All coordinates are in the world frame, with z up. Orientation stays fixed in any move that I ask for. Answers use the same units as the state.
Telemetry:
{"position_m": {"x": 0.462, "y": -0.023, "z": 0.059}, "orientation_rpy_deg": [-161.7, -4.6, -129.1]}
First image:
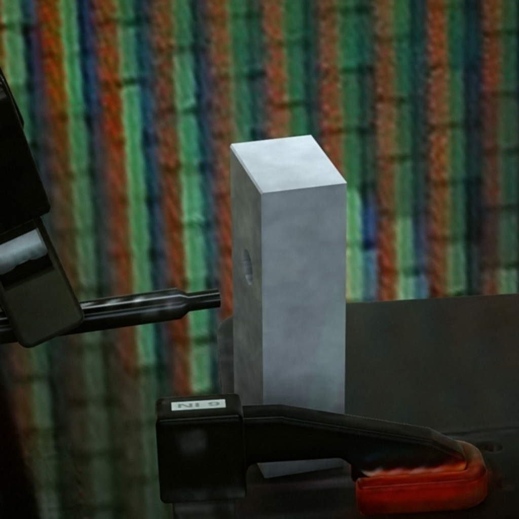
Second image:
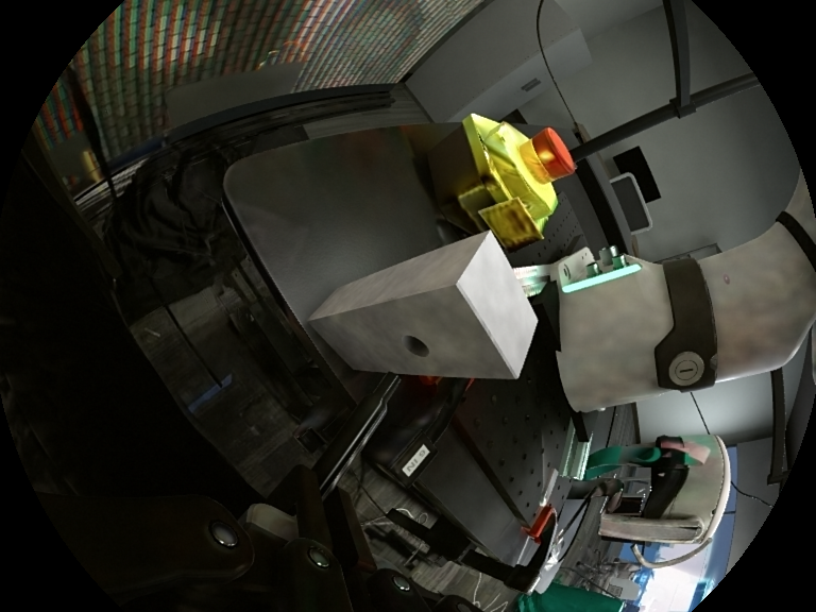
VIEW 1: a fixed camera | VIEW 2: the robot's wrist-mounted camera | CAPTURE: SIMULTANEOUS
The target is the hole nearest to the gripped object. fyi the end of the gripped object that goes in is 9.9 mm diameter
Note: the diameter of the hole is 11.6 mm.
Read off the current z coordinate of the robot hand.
0.059

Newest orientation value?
[-161.7, -4.6, -129.1]
